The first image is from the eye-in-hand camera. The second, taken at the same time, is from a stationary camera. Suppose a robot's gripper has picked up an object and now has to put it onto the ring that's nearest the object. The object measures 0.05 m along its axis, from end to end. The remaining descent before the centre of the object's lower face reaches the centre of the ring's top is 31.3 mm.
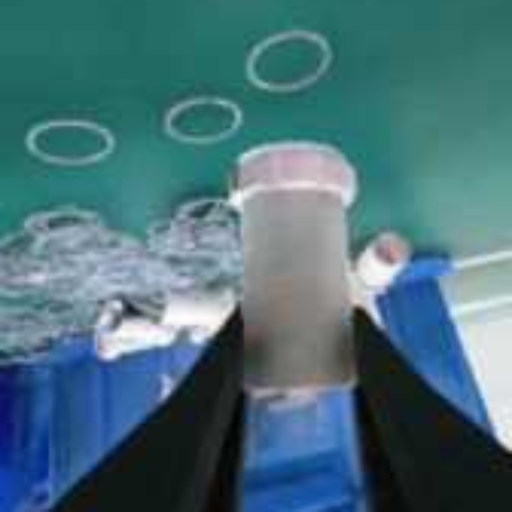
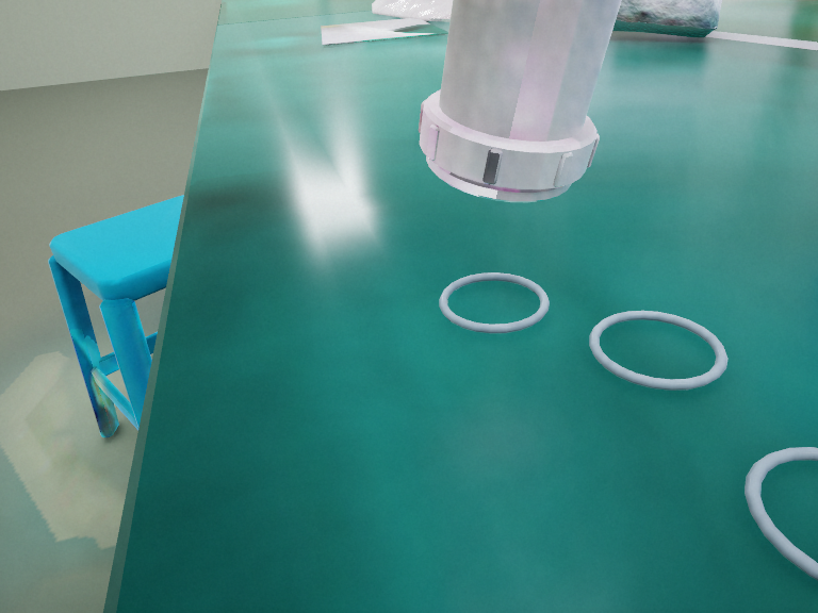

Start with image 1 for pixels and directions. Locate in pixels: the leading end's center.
(290, 161)

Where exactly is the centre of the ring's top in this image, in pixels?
(288, 64)

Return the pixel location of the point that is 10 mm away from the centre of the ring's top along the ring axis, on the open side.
(296, 93)

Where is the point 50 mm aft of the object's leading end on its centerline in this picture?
(299, 383)

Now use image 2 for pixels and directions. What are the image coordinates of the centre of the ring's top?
(493, 297)

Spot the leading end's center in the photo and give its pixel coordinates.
(498, 169)

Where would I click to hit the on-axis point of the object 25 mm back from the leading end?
(530, 18)

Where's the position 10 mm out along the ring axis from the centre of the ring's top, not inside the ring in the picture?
(494, 257)

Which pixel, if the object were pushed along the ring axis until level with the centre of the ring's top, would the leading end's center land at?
(495, 313)

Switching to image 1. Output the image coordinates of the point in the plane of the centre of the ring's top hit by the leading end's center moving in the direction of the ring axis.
(266, 62)

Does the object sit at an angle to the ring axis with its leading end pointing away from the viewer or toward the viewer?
Toward

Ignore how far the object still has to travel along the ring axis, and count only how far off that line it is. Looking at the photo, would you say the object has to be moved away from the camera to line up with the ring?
Yes

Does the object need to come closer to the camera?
No.

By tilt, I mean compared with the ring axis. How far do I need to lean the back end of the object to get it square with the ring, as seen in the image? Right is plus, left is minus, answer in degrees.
11°

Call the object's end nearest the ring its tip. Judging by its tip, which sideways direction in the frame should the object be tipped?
Left

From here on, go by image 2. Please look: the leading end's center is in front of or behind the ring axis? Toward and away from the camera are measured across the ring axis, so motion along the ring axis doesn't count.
In front

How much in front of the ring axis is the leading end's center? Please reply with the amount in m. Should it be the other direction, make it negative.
0.0065
